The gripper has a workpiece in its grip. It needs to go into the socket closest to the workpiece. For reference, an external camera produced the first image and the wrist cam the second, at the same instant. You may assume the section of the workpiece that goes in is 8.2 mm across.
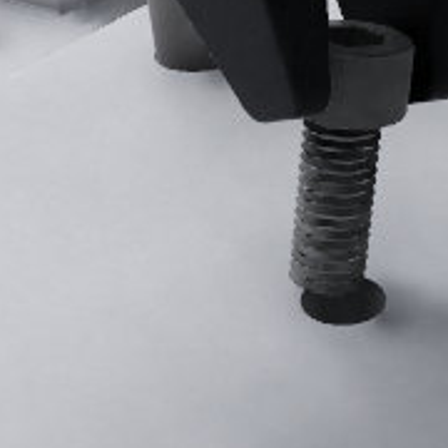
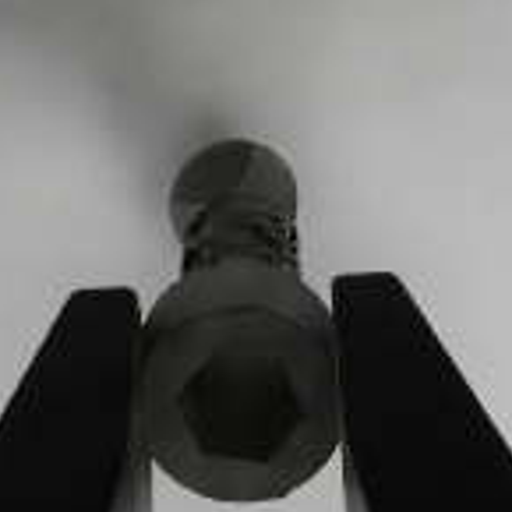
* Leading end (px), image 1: (326,278)
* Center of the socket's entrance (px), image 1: (343,298)
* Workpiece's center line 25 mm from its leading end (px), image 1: (348,65)
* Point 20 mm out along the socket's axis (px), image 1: (325,137)
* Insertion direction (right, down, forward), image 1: [0.18, 0.91, 0.37]
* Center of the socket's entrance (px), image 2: (233,203)
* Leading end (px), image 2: (241,247)
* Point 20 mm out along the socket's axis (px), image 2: (301,297)
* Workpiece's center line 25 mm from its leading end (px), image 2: (240,385)
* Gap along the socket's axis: 1.1 mm
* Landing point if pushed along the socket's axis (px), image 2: (238,242)
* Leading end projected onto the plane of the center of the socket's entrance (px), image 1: (327,286)
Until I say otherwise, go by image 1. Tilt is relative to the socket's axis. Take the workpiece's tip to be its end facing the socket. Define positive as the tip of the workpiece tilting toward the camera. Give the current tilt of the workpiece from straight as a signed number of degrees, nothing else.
7
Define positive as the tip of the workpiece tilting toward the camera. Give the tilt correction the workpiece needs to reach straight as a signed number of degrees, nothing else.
-7
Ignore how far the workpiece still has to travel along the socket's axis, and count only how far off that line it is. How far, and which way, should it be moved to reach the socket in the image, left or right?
1.6 mm right
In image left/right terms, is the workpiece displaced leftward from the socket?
Yes
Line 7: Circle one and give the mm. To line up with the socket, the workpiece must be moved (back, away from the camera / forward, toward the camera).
Forward, toward the camera, 2.5 mm
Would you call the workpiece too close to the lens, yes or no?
No
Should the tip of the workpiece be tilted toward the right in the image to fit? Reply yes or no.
yes
